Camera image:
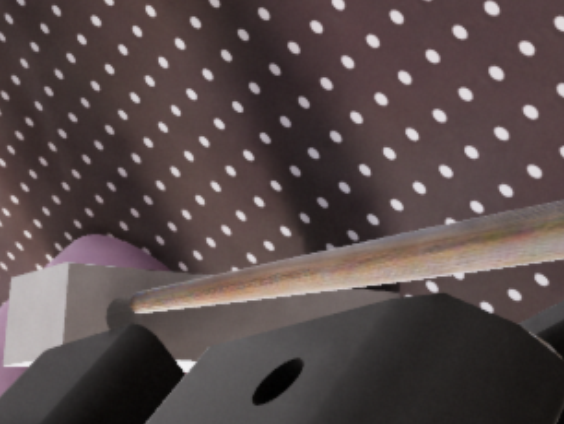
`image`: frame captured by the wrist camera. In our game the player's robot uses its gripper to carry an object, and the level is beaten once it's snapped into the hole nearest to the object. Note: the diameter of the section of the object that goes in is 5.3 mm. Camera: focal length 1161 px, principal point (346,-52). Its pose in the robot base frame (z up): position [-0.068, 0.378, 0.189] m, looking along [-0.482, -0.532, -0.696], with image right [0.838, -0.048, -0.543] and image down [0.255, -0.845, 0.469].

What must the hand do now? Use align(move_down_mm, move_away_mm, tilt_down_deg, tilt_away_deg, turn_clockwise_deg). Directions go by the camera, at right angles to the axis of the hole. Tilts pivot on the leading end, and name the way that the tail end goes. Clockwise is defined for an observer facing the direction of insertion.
align(2.4, -1.9, -1, 4, 0)

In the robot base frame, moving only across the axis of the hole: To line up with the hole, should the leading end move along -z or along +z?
+z

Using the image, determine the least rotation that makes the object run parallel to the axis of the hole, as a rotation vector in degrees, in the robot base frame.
[-2, 3, -1]

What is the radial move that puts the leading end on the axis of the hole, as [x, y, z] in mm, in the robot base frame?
[0.7, -0.8, 2.9]

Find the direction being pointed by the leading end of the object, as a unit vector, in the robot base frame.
[-0.77, -0.64, -0.07]
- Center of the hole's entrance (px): (124,316)
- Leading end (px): (138,302)
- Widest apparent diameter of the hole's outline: 42 px
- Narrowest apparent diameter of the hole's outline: 36 px
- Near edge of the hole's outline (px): (106,320)
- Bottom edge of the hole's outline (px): (126,337)
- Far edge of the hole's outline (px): (141,313)
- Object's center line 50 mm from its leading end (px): (248,282)
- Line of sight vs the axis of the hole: 29°
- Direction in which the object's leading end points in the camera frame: [-0.58, 0.31, 0.76]
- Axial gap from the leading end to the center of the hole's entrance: 4 mm
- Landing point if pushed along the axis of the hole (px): (129,304)
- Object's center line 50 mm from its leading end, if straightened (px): (262,276)
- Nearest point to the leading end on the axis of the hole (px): (132,315)
